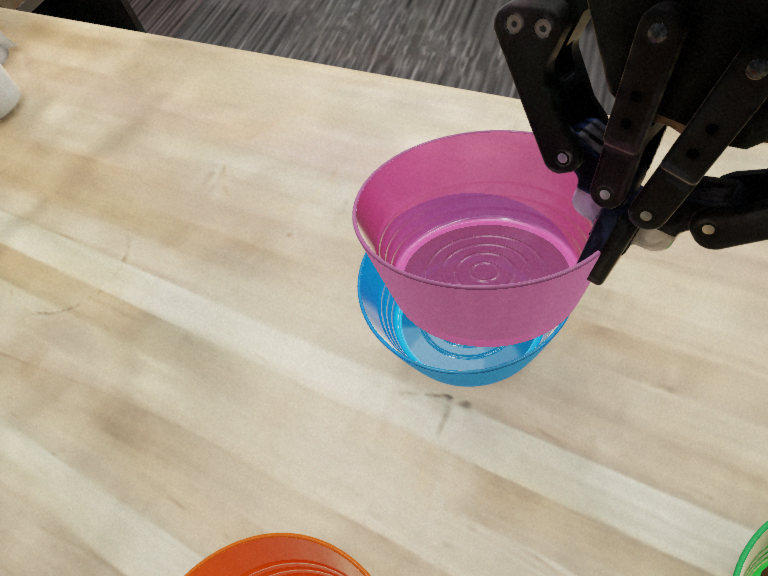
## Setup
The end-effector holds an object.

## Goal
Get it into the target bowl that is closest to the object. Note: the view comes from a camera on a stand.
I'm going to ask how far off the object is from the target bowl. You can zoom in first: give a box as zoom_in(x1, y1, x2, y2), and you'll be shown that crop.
zoom_in(260, 90, 720, 550)
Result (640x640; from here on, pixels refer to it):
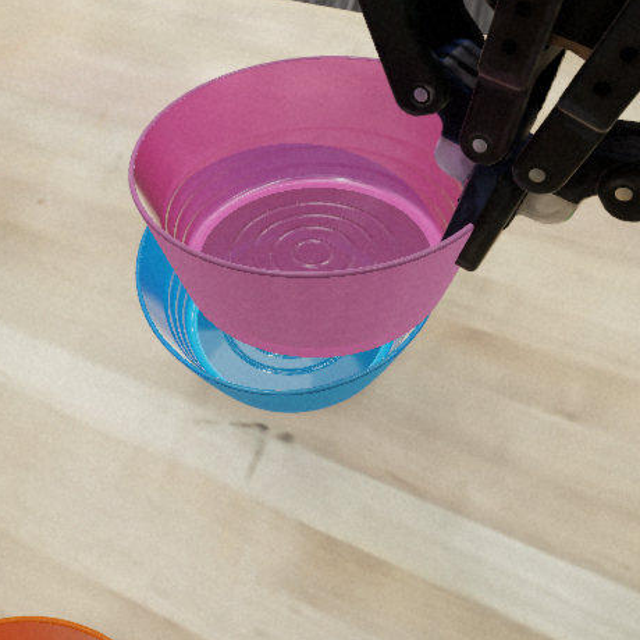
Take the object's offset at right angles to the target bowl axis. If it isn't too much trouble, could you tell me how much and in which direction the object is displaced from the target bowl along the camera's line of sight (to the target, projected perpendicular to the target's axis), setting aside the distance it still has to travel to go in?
13 mm toward the camera
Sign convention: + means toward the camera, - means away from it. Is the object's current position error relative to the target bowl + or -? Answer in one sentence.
The error is +.
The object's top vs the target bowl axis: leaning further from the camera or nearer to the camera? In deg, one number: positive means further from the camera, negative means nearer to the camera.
12
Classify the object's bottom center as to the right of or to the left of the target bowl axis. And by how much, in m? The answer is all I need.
right, 0.010 m
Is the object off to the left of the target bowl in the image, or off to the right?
It's off to the right.
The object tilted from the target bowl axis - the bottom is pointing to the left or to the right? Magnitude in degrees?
left, 2°
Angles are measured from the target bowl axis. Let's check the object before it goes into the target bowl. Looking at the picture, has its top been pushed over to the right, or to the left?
Right
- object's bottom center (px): (312, 260)
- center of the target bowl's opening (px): (284, 255)
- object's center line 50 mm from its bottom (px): (310, 146)
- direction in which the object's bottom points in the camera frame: [0.14, 0.72, 0.68]
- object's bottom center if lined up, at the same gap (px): (282, 234)
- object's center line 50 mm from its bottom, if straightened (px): (308, 169)
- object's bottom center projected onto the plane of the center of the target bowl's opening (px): (313, 280)
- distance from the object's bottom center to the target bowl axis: 0.016 m
